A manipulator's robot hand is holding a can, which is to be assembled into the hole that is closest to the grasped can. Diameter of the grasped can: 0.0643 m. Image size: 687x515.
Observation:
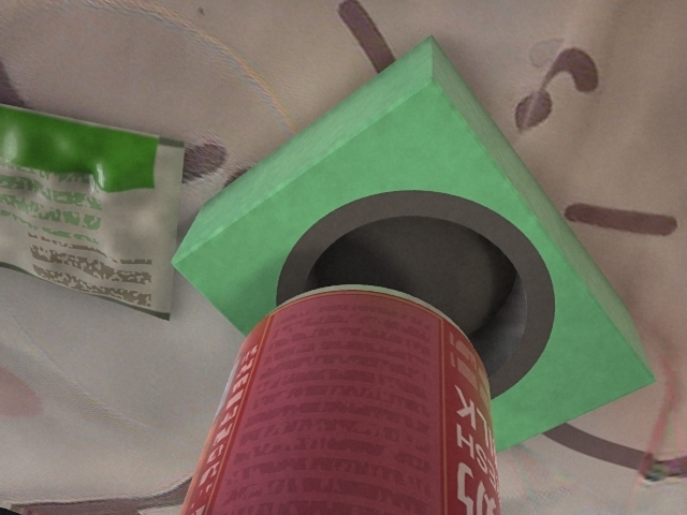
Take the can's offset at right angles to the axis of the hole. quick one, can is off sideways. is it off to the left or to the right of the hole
to the left

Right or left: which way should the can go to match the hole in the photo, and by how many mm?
Right, 13 mm

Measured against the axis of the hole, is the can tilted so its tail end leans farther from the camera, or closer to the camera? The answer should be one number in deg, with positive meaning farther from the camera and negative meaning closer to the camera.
-1
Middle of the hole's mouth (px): (412, 314)
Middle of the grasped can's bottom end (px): (360, 386)
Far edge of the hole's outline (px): (404, 398)
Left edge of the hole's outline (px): (301, 305)
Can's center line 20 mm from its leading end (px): (353, 443)
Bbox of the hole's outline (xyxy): [301, 216, 526, 398]
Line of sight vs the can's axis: 41°
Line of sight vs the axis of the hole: 36°
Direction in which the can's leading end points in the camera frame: [0.10, -0.51, 0.85]
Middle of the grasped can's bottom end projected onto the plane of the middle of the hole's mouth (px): (369, 309)
